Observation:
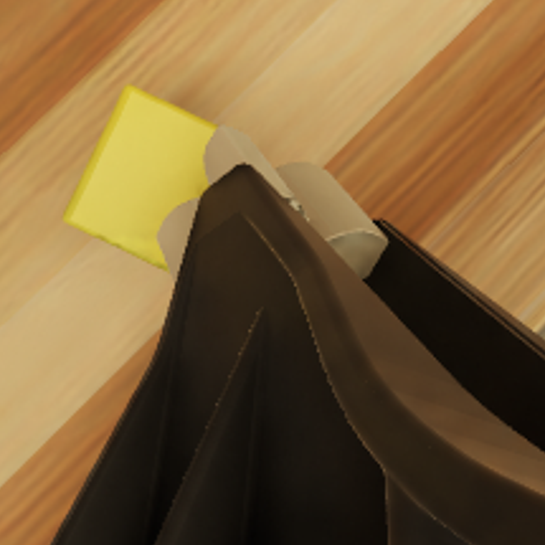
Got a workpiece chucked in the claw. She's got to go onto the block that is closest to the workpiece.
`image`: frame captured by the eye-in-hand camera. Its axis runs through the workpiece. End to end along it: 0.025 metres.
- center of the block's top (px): (159, 182)
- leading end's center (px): (243, 204)
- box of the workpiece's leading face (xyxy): [151, 120, 332, 282]

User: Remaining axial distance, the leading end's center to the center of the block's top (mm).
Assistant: Hard to tell when looking along the axis: probably 9 to 27 mm. A look from the side would settle it.
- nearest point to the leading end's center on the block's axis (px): (154, 187)
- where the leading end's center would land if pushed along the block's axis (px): (241, 198)

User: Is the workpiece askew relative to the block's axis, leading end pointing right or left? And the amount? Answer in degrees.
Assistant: Can't tell exactly from this view: somewhere between 27 degrees left and 27 degrees right. I'd look again from closer, or from another side.

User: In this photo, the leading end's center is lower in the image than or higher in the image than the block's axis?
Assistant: lower

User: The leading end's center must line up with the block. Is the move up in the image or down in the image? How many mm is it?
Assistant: 3.0 mm up

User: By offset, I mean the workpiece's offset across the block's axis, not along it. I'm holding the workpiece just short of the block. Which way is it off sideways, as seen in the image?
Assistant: Right.

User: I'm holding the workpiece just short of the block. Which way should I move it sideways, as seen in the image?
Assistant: Left.

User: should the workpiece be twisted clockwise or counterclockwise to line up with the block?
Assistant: counterclockwise

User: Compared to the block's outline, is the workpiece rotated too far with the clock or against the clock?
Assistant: with

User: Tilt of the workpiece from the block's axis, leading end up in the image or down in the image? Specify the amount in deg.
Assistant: Can't tell exactly from this view: somewhere between 59 degrees up and 4 degrees up. I'd look again from closer, or from another side.

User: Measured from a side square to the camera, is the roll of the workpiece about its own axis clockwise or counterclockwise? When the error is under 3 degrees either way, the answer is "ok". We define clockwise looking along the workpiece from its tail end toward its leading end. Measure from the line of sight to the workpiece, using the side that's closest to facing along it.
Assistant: counterclockwise
